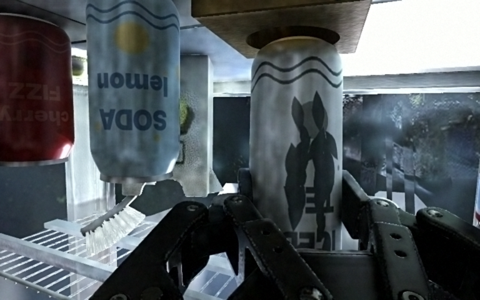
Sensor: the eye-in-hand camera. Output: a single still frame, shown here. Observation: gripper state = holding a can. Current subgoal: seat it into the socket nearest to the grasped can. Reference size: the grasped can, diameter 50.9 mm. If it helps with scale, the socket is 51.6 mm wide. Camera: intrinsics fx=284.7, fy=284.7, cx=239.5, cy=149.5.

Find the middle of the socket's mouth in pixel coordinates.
(291, 41)
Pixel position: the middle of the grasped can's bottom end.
(296, 50)
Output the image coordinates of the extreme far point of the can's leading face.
(295, 62)
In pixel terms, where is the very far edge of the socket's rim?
(291, 52)
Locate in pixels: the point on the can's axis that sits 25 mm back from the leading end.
(295, 93)
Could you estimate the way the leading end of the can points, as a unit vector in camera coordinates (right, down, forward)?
[0.02, -1.00, 0.04]
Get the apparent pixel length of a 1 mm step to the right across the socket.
1.8
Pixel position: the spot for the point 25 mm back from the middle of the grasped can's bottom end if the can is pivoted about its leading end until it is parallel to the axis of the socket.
(294, 94)
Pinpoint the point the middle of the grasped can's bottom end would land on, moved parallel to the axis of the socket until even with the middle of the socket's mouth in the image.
(296, 42)
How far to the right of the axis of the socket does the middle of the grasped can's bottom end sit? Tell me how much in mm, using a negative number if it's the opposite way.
2.7
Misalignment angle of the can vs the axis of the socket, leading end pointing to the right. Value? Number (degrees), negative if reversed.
-1
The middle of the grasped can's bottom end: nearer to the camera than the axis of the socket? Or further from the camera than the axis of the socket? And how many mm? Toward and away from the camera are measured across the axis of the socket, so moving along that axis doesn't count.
3.5 mm further
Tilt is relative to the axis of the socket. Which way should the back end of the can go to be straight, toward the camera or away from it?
Away from the camera, by 8°.
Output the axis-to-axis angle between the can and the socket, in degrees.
8
